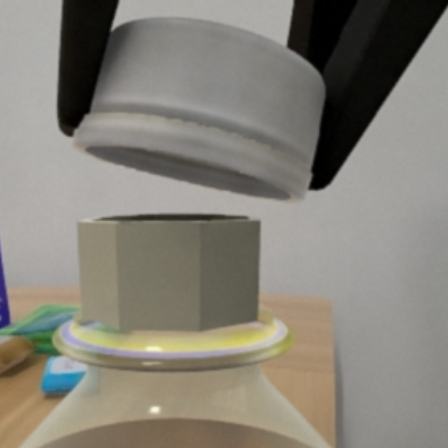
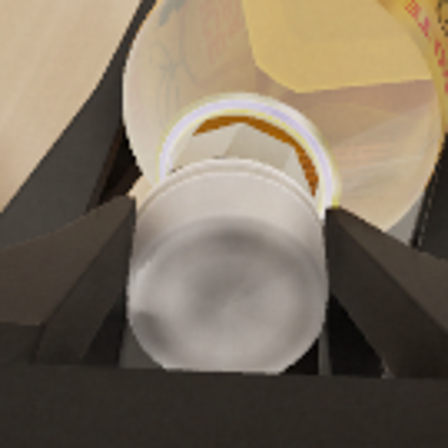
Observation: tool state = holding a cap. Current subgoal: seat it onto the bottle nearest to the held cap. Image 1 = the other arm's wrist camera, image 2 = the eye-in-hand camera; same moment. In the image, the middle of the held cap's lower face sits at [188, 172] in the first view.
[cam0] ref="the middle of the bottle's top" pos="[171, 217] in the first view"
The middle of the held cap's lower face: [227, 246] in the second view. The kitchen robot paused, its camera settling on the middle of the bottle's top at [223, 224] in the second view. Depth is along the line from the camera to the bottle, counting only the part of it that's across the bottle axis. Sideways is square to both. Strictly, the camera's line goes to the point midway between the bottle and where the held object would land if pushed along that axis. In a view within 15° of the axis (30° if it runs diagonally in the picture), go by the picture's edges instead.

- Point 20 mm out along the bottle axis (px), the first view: [169, 66]
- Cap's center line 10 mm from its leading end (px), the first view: [206, 100]
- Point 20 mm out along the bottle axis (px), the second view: [187, 294]
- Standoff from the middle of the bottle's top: 5.8 mm
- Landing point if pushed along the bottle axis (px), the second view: [236, 227]
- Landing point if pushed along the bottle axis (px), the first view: [188, 216]
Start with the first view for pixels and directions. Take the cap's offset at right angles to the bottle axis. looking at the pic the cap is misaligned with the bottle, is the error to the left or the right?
to the right
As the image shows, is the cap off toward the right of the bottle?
Yes
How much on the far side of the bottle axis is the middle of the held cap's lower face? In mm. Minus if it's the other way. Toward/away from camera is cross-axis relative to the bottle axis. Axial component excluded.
+0.3
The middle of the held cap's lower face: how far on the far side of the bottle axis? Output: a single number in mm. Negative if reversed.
+0.3
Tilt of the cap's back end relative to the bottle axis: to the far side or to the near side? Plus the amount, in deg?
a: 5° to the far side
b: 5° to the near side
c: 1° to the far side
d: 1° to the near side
a
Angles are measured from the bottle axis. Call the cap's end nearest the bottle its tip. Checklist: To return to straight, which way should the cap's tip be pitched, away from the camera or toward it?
The tip should be pitched 5° away from the camera.
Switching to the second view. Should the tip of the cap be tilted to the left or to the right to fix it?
The tip should be tilted to the right.
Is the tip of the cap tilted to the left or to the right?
The tip is tilted to the left.
